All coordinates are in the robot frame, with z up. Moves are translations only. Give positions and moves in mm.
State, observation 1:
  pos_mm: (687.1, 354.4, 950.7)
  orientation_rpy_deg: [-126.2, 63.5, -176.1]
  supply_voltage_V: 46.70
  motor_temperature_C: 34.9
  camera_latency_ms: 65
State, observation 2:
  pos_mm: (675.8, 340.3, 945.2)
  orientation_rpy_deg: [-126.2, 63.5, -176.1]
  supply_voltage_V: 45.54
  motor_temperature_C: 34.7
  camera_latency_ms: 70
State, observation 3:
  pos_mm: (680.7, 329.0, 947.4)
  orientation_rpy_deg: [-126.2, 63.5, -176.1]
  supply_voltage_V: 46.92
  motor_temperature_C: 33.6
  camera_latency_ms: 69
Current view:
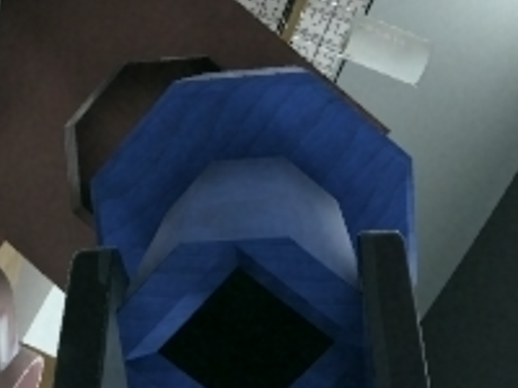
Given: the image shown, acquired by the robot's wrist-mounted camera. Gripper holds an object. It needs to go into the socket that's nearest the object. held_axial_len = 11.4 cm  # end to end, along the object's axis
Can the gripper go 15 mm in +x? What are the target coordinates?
(695.7, 329.0, 947.4)
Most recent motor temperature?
33.6 C
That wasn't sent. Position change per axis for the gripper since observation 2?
(4.9, -11.3, 2.2)
